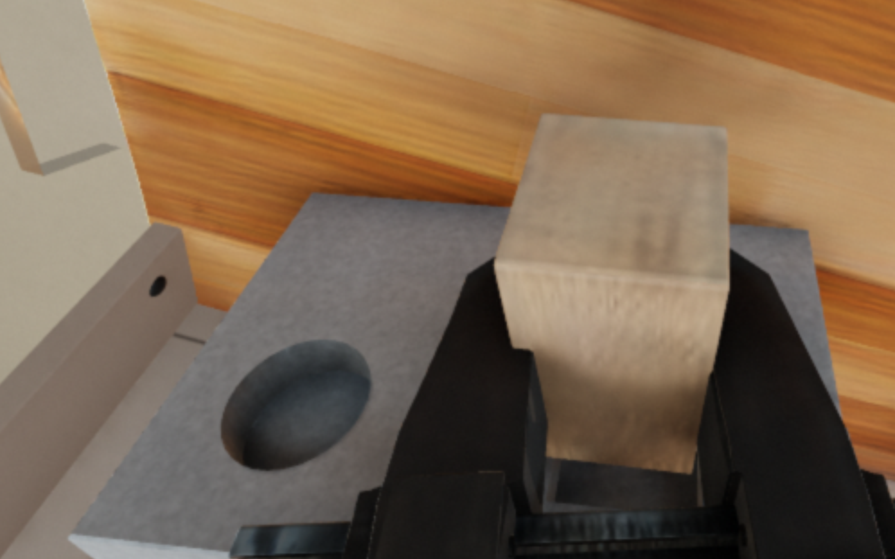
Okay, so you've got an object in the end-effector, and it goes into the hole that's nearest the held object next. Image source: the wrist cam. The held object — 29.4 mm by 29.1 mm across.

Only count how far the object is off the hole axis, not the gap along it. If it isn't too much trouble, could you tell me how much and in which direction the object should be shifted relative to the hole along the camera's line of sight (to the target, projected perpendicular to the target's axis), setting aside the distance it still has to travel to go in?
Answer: 2 mm toward the camera
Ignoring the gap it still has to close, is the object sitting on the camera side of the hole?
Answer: No
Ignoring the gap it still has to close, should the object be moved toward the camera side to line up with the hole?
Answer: Yes
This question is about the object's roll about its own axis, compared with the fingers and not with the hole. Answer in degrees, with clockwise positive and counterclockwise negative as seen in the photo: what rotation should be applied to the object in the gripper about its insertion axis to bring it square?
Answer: -9°
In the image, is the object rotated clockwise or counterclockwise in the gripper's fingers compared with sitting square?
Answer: clockwise
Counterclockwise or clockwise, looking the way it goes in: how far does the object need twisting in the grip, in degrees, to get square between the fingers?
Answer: counterclockwise, 9 degrees
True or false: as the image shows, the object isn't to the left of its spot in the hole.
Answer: False
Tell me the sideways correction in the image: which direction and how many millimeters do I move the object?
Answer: Right, 2 mm
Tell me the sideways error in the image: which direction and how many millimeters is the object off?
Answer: Left, 2 mm
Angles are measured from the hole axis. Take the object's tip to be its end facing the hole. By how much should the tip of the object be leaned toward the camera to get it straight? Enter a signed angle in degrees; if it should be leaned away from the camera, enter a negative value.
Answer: 5°
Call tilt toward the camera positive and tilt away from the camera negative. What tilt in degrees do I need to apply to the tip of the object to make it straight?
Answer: +5°
